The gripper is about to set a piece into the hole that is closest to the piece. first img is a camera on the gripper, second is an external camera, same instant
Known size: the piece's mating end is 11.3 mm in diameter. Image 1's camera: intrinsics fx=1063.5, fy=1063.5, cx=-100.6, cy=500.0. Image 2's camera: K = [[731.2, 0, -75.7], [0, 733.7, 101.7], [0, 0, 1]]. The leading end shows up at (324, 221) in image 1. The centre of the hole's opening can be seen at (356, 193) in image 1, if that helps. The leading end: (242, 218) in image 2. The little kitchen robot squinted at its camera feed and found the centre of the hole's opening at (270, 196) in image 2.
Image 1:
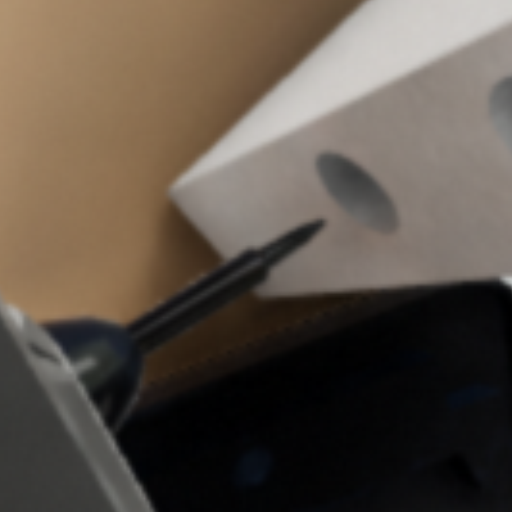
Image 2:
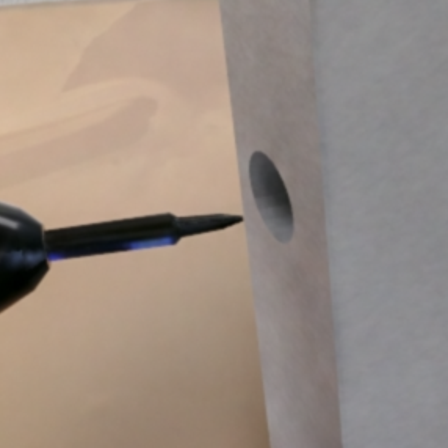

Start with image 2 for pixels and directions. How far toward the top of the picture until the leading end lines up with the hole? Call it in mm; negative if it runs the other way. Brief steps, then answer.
Leading end at (242, 218), hole at (270, 196)
Gap along the axis ≈ 4.4 mm
Pushed straight in, it lands at (272, 211)
Its miss has a component of 15.1 px toward the bottom of the picture
Scale that way ≈ 7.07 px/mm
Offset = 15.1 / 7.07 = 2.1 mm
Answer: 2.1

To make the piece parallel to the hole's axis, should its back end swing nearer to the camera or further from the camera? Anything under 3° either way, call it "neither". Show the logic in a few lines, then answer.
If it were straight, the piece would be seen about 73° from end-on
It's seen about 83° from end-on
Its back end leans 83 - 73 = 10° further from the camera, so its leading end points nearer to the camera
Answer: nearer

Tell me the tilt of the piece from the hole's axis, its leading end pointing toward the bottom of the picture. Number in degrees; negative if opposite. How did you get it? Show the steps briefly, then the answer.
Leading end at (242, 218)
30 mm back along its center line: (41, 246)
If it were straight, that would be at (43, 263)
The difference has a component of 17.0 px toward the top of the picture
At about 6.71 px/mm, that's 17.0 / 6.71 = 2.5 mm
Its back end leans asin(2.5 / 30) = 5° that way, so its leading end points toward the bottom of the picture
Answer: 5

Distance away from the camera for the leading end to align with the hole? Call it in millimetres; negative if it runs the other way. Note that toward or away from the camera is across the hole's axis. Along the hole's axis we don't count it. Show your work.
Image 2: leading end at (242, 218), hole at (270, 196)
Image 1: leading end at (324, 221), hole at (356, 193)
Let g be the gap along the axis, d the offset away from image 2's camera, and s the offset downward in image 2
s ≈ 2.1 mm
In image 2 it looks 4.4 mm out along the axis: 0.94 g + 0.33 d = 4.4
In image 1 it looks -0.2 mm across the axis (down is positive): -0.94 d + 0.35 s = -0.2
Solving: g = 4.3 mm, d = 1.0 mm
Answer: -1.0
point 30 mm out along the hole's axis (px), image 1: (179, 357)
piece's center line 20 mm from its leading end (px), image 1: (190, 305)
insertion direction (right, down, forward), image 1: [0.72, -0.68, -0.11]
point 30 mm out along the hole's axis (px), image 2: (68, 242)
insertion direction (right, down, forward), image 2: [0.97, -0.23, -0.06]
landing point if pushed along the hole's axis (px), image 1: (349, 197)

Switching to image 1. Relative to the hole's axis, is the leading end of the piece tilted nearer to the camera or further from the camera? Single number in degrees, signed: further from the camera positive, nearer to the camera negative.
1

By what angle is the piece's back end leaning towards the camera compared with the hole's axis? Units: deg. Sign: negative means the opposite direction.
1
